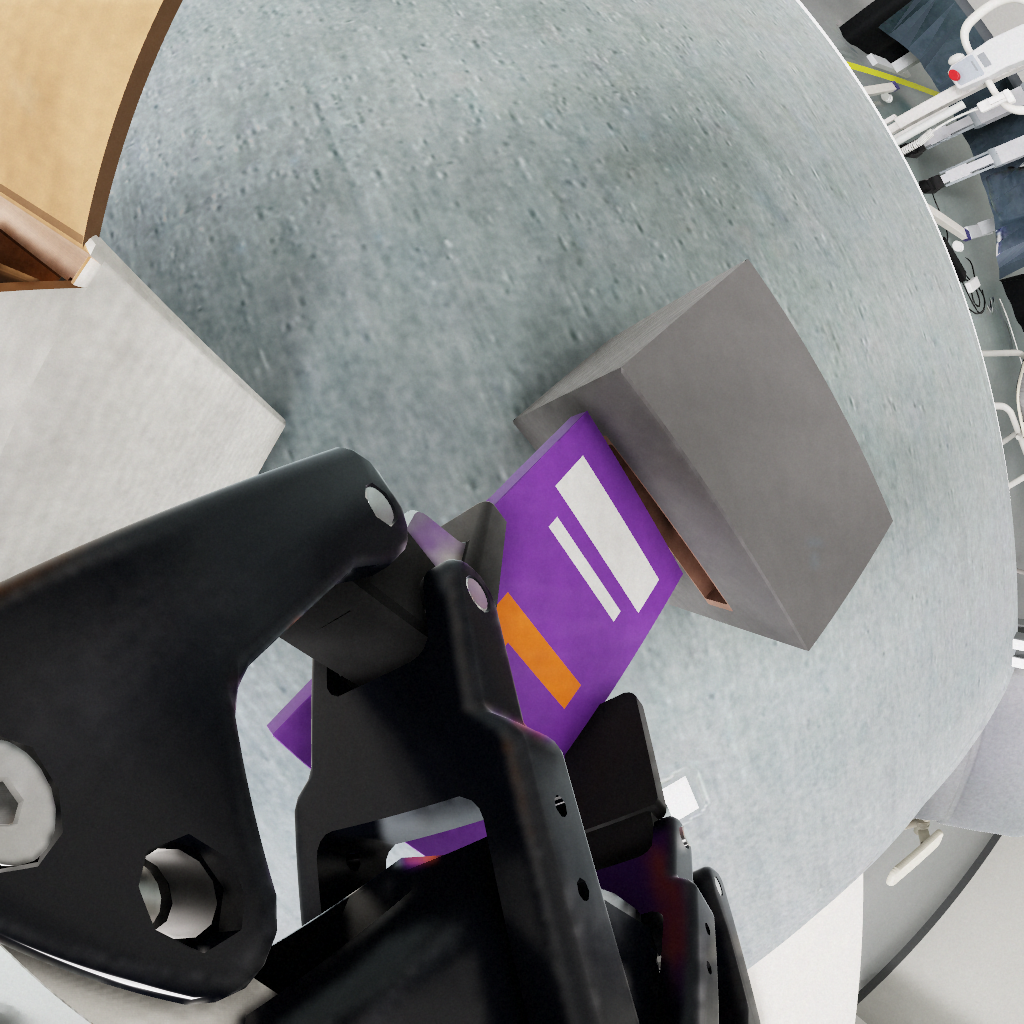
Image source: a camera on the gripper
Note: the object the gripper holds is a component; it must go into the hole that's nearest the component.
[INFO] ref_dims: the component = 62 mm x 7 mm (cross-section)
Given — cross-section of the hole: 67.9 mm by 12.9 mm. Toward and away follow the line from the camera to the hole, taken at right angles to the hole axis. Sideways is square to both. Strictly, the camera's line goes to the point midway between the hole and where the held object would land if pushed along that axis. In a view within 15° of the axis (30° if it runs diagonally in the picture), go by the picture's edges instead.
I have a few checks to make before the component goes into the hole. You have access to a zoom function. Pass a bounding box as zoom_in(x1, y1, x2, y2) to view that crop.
zoom_in(360, 220, 890, 750)
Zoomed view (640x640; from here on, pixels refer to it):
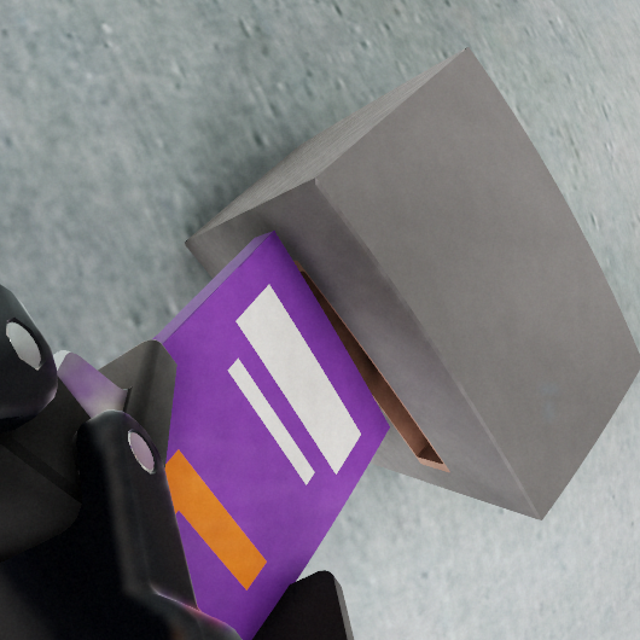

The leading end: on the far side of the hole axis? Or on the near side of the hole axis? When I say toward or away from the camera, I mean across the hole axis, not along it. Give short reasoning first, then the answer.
Leading end at [328, 337], hole at [368, 373]
Gap along the axis ≈ 4.1 mm
Pushed straight in, it lands at [338, 326]
Its miss has a component of 13.1 px to the near side
Scale that way ≈ 1.44 px/mm
Offset = 13.1 / 1.44 = 9.1 mm
Answer: Near side

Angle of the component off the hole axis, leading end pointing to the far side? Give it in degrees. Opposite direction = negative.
20

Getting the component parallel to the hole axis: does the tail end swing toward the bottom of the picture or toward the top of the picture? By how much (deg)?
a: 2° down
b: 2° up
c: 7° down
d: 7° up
d

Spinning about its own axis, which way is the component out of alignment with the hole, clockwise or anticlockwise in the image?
It's out clockwise.

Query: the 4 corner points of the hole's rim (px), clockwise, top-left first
[281, 275], [304, 270], [444, 464], [417, 456]

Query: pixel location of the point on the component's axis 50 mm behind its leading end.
[217, 484]

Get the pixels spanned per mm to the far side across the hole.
1.4

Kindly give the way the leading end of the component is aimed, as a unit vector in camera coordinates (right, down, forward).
[0.58, -0.62, 0.53]

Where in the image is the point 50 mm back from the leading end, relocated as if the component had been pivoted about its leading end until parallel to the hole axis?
[183, 479]
